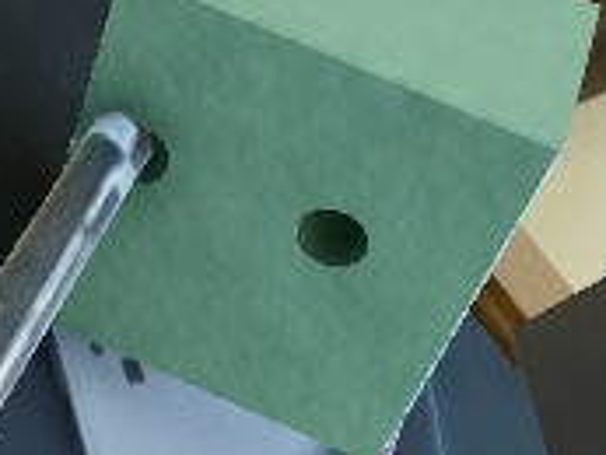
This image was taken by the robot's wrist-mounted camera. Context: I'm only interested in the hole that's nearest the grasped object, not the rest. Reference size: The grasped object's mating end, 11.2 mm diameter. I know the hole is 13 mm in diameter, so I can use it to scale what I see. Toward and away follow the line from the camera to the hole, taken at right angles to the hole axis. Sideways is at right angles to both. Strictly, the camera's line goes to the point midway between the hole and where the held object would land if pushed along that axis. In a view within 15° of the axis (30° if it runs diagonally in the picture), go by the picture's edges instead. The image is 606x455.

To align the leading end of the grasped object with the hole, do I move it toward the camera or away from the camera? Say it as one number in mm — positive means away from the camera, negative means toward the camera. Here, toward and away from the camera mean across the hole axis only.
5
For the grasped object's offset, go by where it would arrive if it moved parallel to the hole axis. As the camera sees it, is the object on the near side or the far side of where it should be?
the near side
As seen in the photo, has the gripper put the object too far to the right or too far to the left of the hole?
It has put it too far to the left.
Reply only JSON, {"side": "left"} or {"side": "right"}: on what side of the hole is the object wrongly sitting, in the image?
{"side": "left"}
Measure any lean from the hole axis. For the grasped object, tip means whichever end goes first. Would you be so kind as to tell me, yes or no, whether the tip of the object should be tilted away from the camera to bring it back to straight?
No
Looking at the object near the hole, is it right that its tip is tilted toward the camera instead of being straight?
No
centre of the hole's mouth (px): (134, 154)
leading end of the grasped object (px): (122, 137)
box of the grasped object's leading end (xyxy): [92, 110, 153, 164]
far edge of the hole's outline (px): (120, 178)
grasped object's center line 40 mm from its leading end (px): (35, 278)
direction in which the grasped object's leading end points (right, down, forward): [0.34, -0.60, 0.73]
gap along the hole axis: 3 mm
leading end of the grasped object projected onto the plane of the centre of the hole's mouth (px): (128, 127)
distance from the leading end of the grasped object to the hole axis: 6 mm
